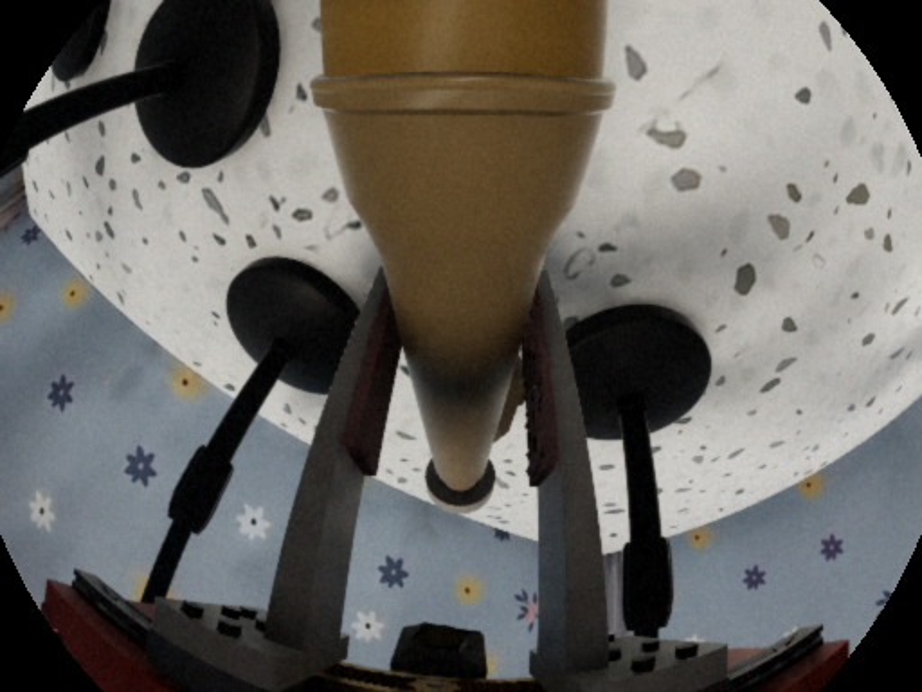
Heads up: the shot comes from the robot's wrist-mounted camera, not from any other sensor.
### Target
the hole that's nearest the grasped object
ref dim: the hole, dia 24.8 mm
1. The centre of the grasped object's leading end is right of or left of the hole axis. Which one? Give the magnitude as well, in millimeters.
0.1 mm left

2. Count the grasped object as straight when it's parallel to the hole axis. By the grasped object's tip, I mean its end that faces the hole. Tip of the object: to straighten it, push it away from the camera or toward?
Toward

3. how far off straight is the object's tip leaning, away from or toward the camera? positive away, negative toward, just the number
+8°

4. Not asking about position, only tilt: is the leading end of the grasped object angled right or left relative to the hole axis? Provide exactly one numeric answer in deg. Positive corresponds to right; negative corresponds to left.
0

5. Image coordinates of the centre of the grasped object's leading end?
(460, 474)

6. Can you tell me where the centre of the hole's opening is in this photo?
(460, 474)

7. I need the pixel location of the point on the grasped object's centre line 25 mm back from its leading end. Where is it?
(460, 461)

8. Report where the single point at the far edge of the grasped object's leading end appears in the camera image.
(460, 457)

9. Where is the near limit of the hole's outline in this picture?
(459, 492)

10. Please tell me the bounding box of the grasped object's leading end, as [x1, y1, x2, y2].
[441, 457, 478, 491]

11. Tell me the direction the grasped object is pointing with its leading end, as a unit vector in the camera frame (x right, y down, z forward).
[-0.01, 0.63, 0.78]

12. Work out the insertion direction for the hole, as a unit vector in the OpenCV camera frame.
[-0.01, 0.73, 0.68]

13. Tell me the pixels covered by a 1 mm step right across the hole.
1.6

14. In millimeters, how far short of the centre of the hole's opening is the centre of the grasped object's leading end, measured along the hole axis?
Unclear from this far: probably 0 to 20 mm. A closer look would help.

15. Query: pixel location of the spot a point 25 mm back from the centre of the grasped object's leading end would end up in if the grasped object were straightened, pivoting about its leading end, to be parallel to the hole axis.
(460, 455)

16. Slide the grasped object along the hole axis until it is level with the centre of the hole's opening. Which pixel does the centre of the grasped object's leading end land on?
(460, 475)
